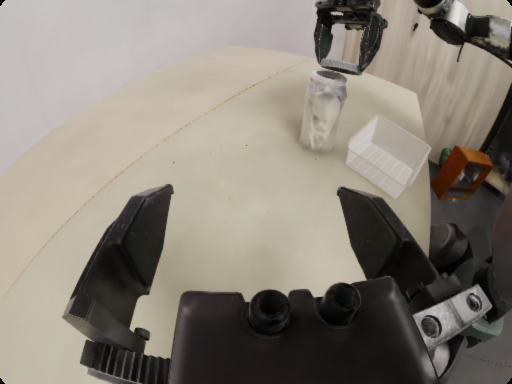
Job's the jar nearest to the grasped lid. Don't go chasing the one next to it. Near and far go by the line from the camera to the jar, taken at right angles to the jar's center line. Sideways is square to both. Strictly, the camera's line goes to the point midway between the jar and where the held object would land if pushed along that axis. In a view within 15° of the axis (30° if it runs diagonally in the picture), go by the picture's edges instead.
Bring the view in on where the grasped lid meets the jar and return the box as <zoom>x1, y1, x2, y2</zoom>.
<zoom>290, 30, 390, 130</zoom>
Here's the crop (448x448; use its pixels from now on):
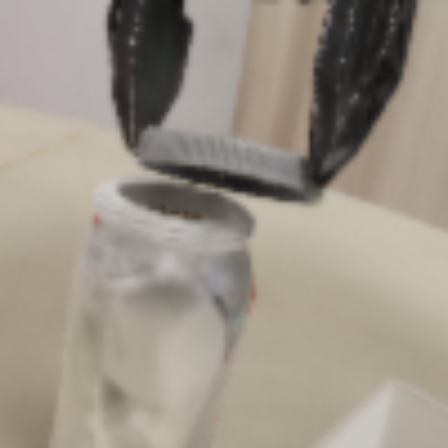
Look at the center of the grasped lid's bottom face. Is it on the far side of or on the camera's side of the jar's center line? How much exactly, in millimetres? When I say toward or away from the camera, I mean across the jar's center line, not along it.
Can't tell exactly from this view: probably between 21.0 mm to the camera's side and 0.0 mm. A closer look or another angle would help.
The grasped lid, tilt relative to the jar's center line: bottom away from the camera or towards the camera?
towards
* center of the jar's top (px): (177, 198)
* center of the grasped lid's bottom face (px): (229, 182)
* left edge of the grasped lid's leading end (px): (135, 163)
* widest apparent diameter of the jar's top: 158 px
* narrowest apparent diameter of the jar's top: 40 px
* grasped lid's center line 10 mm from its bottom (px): (234, 147)
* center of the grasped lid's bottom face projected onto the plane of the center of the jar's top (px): (222, 217)
